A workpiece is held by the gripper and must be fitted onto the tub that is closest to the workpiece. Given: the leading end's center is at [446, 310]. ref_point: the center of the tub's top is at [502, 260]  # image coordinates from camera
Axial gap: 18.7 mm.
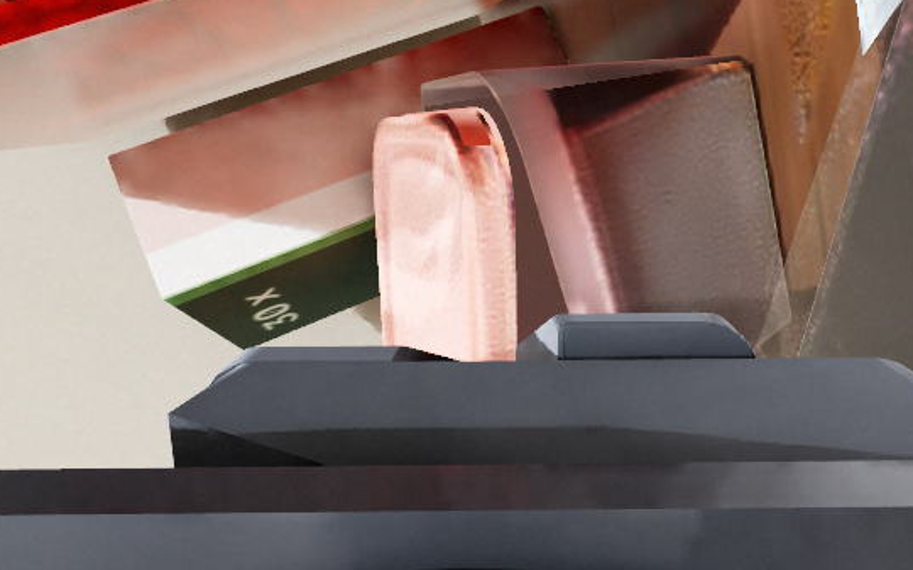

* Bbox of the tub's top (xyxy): [412, 63, 626, 499]
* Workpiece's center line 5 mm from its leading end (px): [428, 312]
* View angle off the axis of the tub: 79.1°
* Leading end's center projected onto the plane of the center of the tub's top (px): [507, 285]
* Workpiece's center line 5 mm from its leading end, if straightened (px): [429, 317]
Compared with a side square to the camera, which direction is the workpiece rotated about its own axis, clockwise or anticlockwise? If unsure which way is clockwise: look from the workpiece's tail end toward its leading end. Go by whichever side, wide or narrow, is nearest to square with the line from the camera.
Clockwise
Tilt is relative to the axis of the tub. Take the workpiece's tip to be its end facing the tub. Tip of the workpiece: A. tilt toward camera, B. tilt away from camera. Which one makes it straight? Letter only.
A
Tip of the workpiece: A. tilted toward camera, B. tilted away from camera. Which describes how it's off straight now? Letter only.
B
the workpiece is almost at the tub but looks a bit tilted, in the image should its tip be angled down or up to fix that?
its tip should be angled up.
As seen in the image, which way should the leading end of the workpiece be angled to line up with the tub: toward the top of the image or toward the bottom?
top
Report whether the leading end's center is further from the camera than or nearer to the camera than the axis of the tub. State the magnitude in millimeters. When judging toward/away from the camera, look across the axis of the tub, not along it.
Hard to tell from this view: somewhere between 2.0 mm nearer and 9.0 mm further. I'd look again from closer, or from another side.
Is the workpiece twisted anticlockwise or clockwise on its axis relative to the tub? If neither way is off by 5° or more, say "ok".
ok
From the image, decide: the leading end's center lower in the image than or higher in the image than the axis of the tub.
Lower
